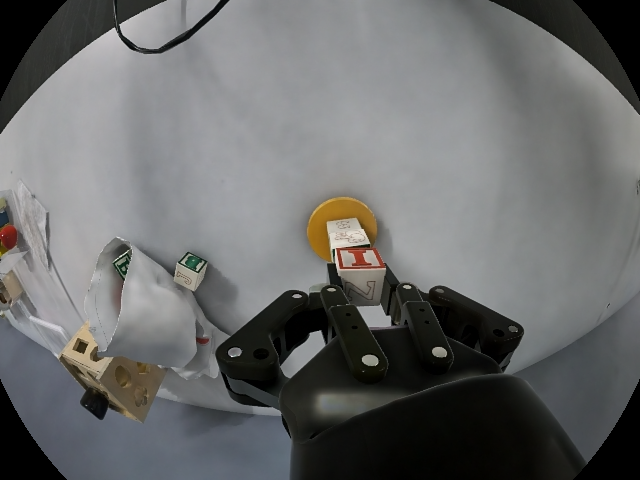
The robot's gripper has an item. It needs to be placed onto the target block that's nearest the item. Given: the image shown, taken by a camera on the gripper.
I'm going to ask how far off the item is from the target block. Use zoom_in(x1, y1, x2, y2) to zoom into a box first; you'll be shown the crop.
zoom_in(300, 210, 400, 310)
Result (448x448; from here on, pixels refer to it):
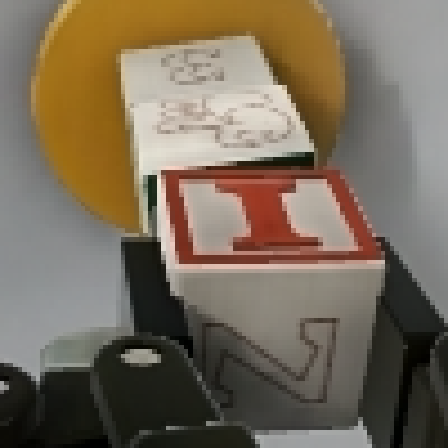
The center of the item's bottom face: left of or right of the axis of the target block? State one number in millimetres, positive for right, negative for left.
+0.7
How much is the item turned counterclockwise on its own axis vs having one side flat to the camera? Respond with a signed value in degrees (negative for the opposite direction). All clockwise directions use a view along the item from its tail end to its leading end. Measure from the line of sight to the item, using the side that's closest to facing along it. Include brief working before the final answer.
Across its leading end, its midline runs from (153, 249) to (331, 247)
Square to the camera, that would run from (157, 273) to (330, 223)
So it's rolled about 18° clockwise
Final answer: -18
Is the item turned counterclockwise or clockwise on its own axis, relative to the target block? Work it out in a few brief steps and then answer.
Across its leading end, its midline runs from (153, 249) to (331, 247)
Matched to the target block, that would run from (154, 261) to (331, 235)
So it's rolled about 8° clockwise
Final answer: clockwise
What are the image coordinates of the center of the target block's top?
(236, 237)
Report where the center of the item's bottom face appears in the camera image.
(243, 248)
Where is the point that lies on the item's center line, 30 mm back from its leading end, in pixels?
(273, 354)
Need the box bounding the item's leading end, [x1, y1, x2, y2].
[150, 165, 341, 325]
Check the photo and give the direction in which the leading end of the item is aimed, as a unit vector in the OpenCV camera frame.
[-0.02, -0.41, 0.91]
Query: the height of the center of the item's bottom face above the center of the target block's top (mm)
7.9 mm
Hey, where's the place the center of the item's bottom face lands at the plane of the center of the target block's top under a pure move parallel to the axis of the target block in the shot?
(237, 225)
